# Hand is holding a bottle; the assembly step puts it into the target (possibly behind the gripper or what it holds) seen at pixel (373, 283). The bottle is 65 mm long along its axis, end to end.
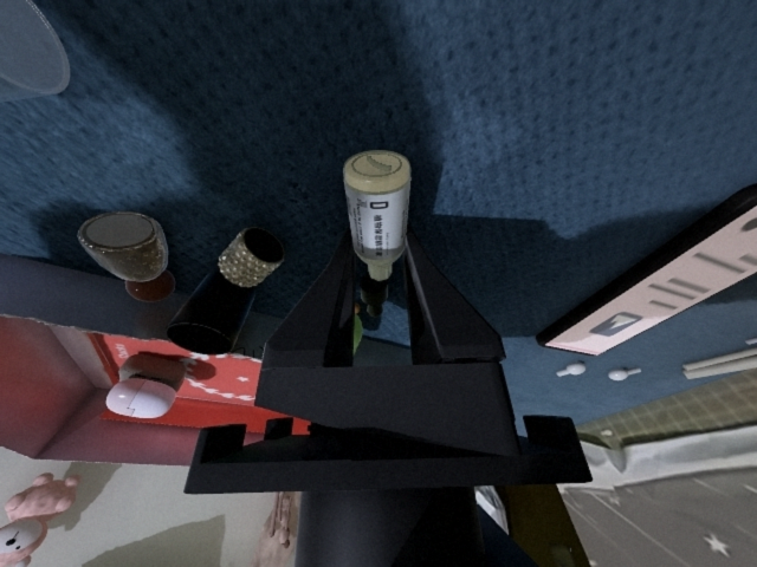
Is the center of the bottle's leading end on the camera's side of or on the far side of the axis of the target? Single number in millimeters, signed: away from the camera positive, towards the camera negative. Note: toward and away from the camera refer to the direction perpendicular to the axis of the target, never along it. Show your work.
Leading end at (380, 272), target at (373, 283)
Gap along the axis ≈ 11.5 mm
Pushed straight in, it lands at (380, 285)
Its miss has a component of 2.7 px towards the camera
Scale that way ≈ 1.09 px/mm
Offset = 2.7 / 1.09 = 2.5 mm
So: -2.5

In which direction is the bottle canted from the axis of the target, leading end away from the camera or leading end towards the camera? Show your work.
If it were straight, the bottle would be seen about 49° from end-on
It's seen about 41° from end-on
Its rear end leans 49 - 41 = 8° towards the camera, so its leading end points away from the camera
So: Away
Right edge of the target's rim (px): (385, 282)
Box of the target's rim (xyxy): [361, 275, 385, 292]
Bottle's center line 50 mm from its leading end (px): (377, 197)
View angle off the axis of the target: 46°
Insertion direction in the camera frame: [0.03, 0.72, 0.69]
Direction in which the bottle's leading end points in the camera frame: [0.03, 0.63, 0.78]
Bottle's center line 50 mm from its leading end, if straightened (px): (377, 190)
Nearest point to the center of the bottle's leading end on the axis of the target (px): (372, 269)
